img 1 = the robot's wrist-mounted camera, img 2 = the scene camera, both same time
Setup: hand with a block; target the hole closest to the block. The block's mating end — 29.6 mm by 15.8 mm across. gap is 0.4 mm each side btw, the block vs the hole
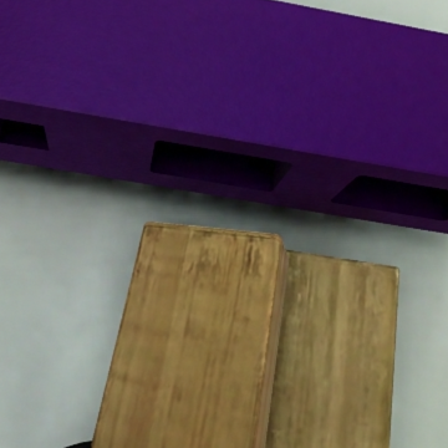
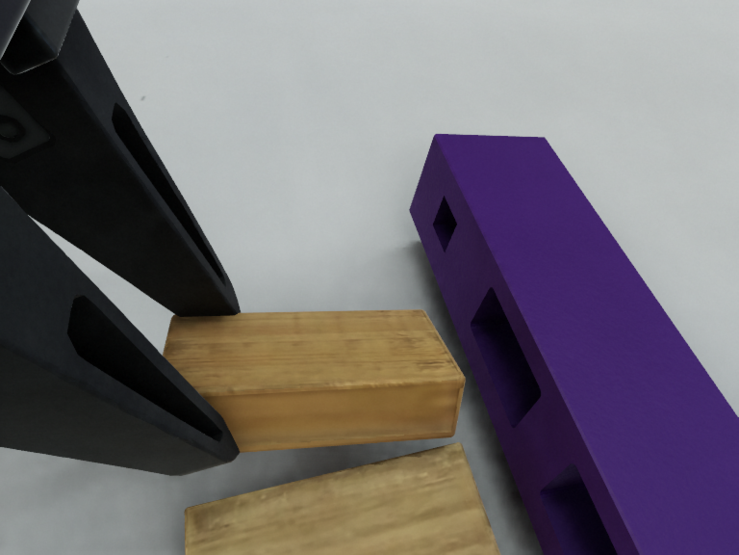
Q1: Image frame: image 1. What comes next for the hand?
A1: Tilt the block's back end 5° right, pivoting on its leading end. Turn it 24° clockwise, as seen from its back end. Move the block 1.6 mm left. Then slide it straight in.
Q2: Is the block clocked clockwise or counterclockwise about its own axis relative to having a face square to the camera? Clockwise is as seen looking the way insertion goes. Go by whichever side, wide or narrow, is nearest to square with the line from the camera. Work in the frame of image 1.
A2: Counterclockwise
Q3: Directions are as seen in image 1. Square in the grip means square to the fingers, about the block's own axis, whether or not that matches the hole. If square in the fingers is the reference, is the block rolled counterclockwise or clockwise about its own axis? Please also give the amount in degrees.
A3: 24° counterclockwise
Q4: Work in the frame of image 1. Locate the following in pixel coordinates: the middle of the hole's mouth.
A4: (217, 167)
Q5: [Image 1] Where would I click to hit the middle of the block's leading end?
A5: (217, 238)
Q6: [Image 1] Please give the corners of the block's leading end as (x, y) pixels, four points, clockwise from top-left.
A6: (143, 219), (283, 232), (290, 257), (165, 243)
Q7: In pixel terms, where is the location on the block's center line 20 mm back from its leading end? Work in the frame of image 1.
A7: (200, 330)
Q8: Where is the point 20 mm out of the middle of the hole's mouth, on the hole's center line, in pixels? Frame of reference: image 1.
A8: (209, 251)
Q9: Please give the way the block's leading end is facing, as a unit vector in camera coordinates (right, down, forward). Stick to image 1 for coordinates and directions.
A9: [0.20, -0.91, 0.35]
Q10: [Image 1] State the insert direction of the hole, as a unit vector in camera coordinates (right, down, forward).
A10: [0.12, -0.92, 0.37]
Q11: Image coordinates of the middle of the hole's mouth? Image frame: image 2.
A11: (501, 355)
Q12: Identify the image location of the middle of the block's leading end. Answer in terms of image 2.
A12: (439, 368)
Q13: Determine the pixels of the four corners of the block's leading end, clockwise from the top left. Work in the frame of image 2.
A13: (425, 307), (468, 378), (456, 439), (417, 361)
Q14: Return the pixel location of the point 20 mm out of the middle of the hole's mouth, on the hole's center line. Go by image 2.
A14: (424, 363)
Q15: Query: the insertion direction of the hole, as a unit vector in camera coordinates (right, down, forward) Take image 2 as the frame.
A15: [0.96, -0.05, 0.29]
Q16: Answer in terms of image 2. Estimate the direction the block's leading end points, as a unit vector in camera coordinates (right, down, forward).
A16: [0.97, 0.00, 0.22]
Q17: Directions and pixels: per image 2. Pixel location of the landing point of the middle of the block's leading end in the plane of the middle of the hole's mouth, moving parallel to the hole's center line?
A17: (504, 361)
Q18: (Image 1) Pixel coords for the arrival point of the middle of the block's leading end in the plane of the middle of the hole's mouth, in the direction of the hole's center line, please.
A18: (224, 169)
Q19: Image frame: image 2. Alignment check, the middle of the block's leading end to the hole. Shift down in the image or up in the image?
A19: Up
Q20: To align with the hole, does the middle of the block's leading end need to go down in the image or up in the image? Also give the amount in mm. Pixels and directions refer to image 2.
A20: 1.5 mm up
